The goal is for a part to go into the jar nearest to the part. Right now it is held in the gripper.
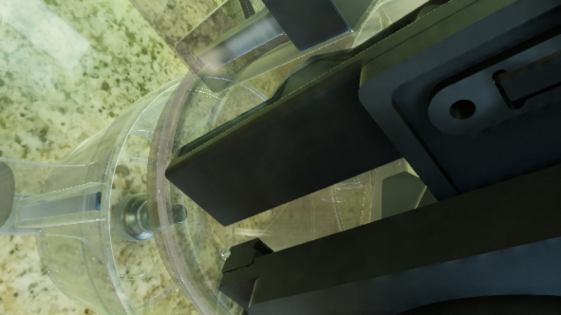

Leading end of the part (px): (285, 183)
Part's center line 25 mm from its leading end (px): (311, 180)
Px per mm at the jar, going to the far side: 1.0
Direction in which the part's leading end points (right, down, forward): [-0.64, 0.13, 0.76]
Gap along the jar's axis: 47 mm
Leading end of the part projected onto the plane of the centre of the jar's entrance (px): (235, 189)
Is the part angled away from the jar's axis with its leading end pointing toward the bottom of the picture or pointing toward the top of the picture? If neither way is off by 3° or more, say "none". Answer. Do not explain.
none
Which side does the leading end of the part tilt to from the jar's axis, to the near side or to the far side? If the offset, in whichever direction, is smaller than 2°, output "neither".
Far side
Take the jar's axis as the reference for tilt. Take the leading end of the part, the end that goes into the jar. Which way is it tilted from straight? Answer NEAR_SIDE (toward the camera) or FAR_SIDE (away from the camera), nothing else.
FAR_SIDE
